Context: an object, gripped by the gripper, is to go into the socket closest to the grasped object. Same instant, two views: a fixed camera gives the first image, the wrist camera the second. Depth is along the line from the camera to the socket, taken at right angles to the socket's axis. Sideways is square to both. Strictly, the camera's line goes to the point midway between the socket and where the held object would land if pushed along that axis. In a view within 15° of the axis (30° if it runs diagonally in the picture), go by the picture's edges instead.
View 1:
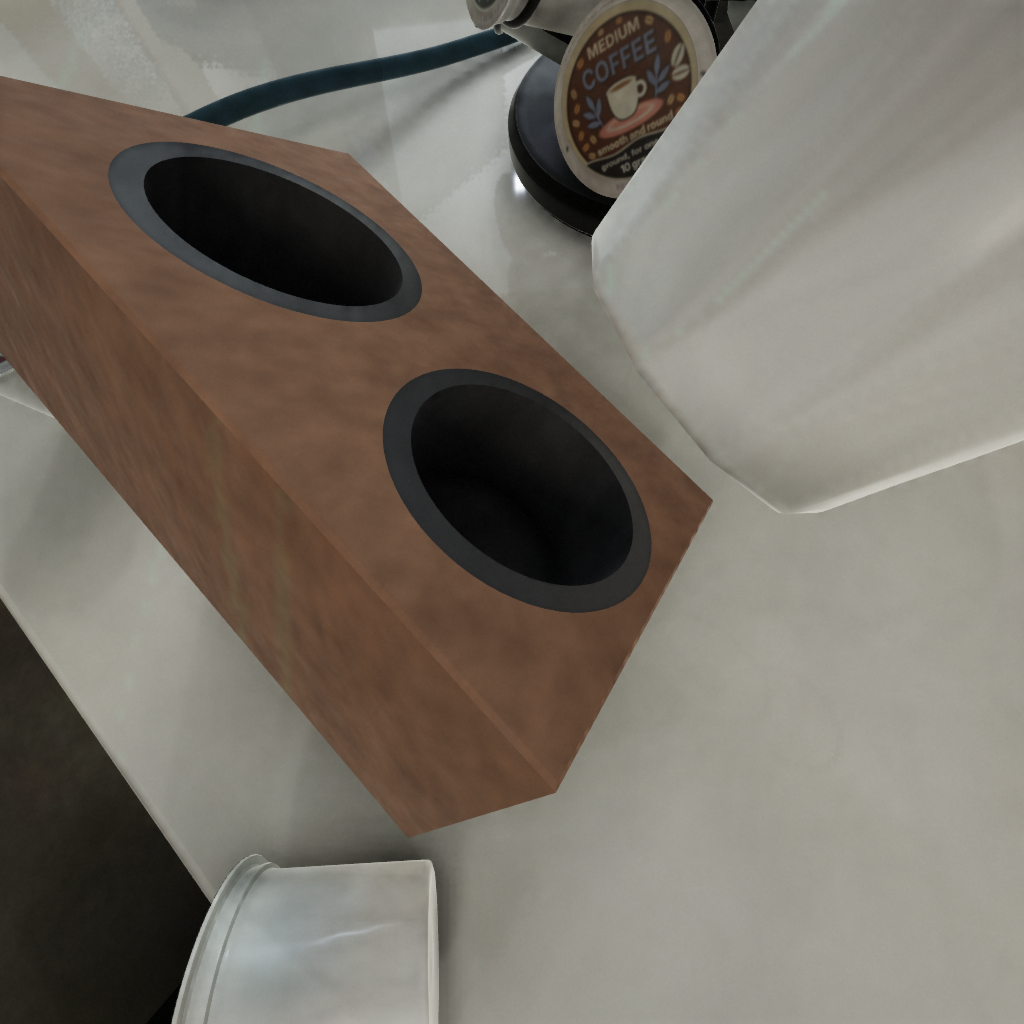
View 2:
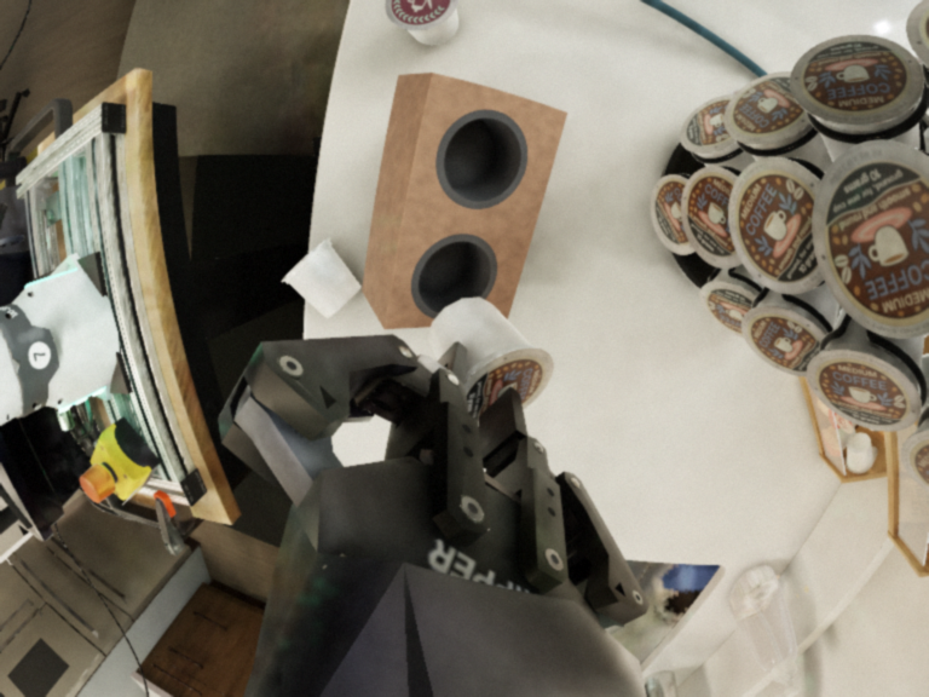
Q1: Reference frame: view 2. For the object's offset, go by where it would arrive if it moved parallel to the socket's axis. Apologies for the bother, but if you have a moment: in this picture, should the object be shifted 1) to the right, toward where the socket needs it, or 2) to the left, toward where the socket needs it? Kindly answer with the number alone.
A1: 1
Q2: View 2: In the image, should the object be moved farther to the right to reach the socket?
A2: Yes
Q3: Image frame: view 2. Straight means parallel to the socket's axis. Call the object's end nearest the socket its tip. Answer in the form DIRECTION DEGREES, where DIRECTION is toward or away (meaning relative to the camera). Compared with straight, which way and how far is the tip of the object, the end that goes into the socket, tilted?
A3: toward 6
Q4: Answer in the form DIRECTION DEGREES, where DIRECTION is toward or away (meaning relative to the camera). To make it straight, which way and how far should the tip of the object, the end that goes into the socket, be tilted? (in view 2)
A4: away 6
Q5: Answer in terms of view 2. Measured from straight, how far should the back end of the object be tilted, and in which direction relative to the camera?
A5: 6°, toward the camera
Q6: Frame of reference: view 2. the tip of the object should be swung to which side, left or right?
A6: left
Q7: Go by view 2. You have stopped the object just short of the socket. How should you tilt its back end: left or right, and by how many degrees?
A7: Right, 6°
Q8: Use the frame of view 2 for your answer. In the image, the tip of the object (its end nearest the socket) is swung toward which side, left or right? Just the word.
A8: right
